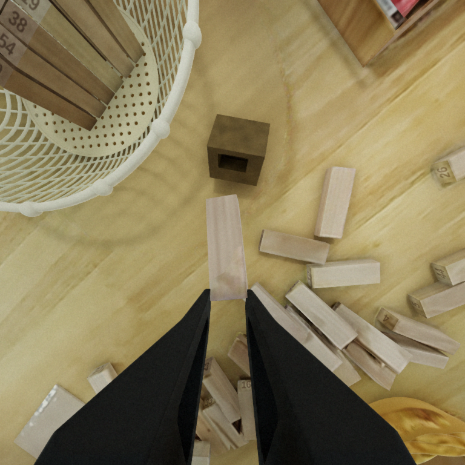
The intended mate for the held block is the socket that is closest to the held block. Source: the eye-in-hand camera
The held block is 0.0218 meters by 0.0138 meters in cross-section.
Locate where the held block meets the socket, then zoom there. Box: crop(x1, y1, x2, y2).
crop(110, 110, 330, 330)
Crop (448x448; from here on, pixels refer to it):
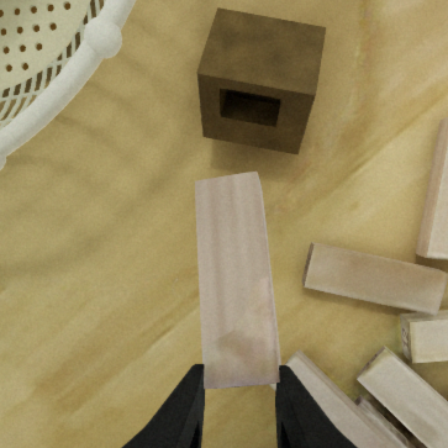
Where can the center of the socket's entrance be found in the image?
(249,108)
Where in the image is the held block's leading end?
(229,184)
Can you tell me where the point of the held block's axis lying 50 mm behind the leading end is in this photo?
(241,329)
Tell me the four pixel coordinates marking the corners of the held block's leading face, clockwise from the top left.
(194,180), (257,170), (262,188), (205,197)
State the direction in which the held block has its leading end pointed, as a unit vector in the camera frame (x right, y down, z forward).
[-0.09, -0.94, 0.32]
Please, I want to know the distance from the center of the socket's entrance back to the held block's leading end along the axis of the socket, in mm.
35 mm
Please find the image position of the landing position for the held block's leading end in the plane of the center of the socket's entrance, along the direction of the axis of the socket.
(248,107)
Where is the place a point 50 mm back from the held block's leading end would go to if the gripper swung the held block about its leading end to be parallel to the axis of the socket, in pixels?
(195,325)
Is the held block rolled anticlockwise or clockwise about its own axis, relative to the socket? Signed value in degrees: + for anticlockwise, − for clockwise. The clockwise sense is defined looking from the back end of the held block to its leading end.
12
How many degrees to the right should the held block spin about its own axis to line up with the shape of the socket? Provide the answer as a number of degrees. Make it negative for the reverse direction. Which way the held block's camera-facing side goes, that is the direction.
12
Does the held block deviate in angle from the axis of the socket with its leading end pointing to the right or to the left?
Left
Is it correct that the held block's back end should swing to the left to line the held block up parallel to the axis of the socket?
Yes
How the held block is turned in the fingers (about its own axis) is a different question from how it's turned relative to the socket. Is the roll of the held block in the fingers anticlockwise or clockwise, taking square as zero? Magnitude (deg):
Anticlockwise, 11°
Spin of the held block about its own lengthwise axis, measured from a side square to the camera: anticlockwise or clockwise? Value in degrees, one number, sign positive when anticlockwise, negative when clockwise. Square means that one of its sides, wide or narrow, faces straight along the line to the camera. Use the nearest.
10
